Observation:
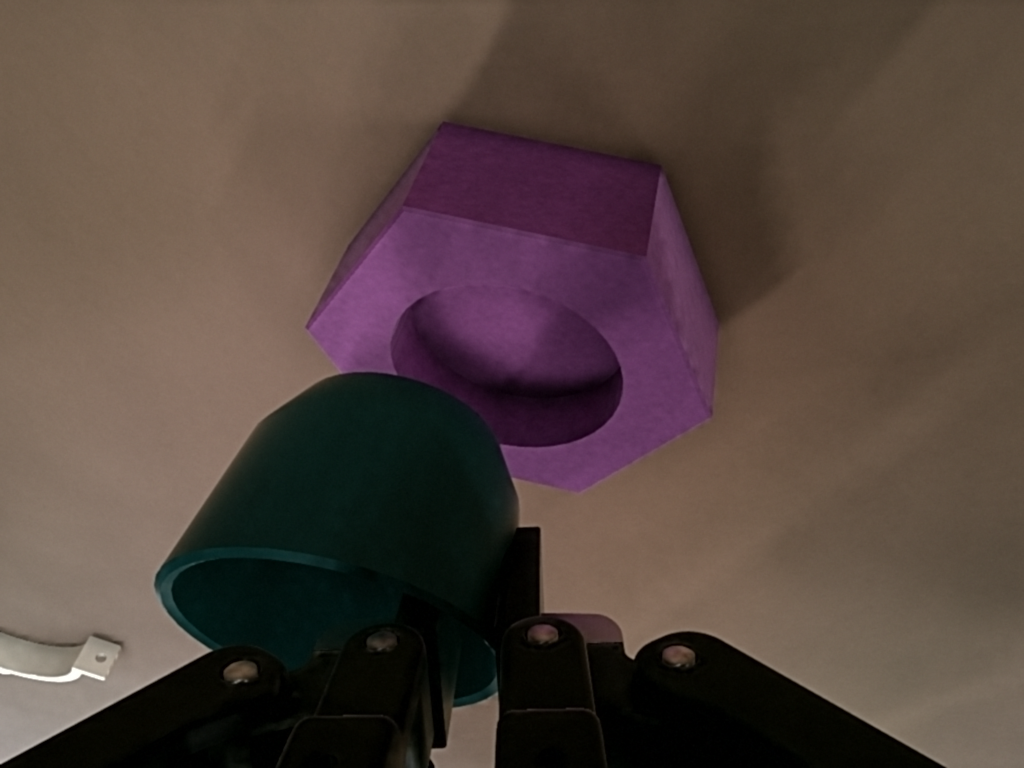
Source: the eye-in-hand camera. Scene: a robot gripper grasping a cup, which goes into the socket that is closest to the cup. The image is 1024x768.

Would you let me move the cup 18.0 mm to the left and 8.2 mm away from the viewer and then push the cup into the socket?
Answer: Not yet. That move goes the wrong way. Tilt the cup's tail end 2° to the left, pivoting on its leading end. Move the cup 18.0 mm to the right and 8.2 mm away from the viewer. Then slide it straight in.
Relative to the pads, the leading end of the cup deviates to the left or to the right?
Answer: Right
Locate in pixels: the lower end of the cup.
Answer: (398, 440)
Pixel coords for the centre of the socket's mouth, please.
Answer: (504, 373)
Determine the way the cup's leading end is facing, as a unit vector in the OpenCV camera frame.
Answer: [0.17, -0.76, 0.62]
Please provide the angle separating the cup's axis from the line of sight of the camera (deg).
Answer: 57
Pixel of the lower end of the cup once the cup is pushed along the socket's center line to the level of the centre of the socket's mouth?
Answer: (440, 328)
